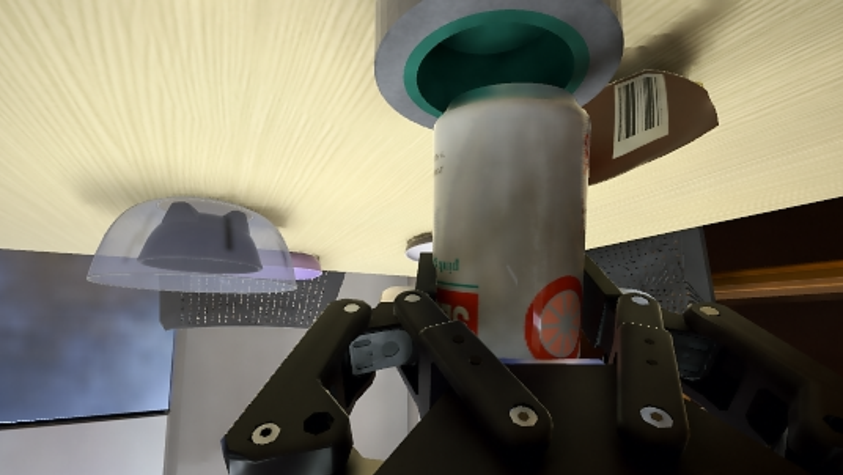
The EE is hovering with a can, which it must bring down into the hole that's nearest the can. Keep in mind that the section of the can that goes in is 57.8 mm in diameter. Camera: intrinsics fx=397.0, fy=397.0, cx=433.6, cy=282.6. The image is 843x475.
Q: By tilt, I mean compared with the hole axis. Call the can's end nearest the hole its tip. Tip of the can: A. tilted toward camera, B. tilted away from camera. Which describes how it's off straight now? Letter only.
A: A

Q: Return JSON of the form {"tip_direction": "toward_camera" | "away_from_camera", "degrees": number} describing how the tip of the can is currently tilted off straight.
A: {"tip_direction": "toward_camera", "degrees": 12}

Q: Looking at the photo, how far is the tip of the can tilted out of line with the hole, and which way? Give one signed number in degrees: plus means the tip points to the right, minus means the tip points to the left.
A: 3°

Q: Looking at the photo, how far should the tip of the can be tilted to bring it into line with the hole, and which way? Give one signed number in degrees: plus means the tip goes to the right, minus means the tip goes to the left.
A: -3°

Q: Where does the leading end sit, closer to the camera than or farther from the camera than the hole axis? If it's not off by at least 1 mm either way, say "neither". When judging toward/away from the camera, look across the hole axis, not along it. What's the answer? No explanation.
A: closer

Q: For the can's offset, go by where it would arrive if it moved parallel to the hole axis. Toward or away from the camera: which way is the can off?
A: Toward the camera

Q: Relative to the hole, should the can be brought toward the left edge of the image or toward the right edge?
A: It should be brought toward the left edge.

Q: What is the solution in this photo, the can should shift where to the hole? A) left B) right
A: A
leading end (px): [510, 105]
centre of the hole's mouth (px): [493, 80]
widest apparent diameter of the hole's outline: 159 px
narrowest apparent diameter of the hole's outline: 96 px
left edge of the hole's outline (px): [418, 89]
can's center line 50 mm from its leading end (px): [506, 239]
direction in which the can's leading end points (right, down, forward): [0.01, -0.99, -0.11]
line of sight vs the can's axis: 72°
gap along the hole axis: 14 mm
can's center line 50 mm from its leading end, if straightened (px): [513, 235]
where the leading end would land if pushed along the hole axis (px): [509, 71]
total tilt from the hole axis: 13°
